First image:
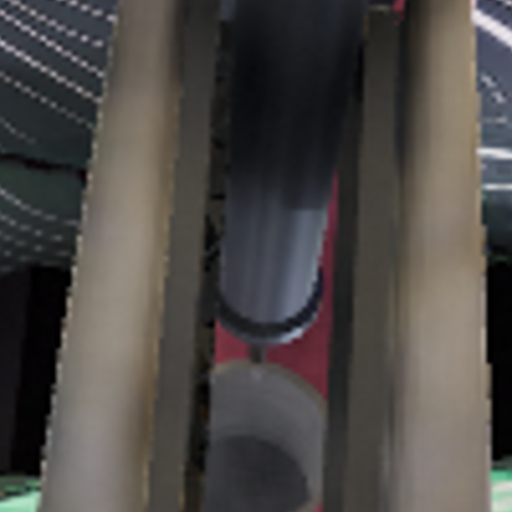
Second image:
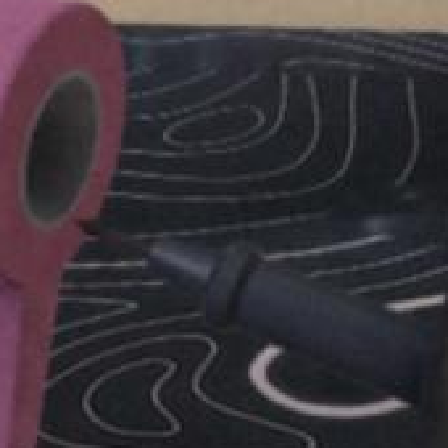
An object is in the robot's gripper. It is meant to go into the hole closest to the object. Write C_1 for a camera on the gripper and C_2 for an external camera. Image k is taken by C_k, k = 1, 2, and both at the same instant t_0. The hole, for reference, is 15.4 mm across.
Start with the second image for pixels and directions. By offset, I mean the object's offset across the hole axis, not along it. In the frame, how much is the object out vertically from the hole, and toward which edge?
6.8 mm, toward the bottom edge
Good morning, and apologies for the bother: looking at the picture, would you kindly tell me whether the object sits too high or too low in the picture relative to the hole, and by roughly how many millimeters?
Too low, by 6.8 mm
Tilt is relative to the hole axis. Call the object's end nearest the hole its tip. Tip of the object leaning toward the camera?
Yes
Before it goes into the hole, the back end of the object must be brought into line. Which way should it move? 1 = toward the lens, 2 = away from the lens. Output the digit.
1
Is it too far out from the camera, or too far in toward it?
Too far out from the camera, 4.6 mm.
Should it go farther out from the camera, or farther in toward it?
Farther in toward the camera, 4.6 mm.
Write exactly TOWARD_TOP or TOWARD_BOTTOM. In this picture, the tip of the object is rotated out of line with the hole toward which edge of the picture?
TOWARD_TOP
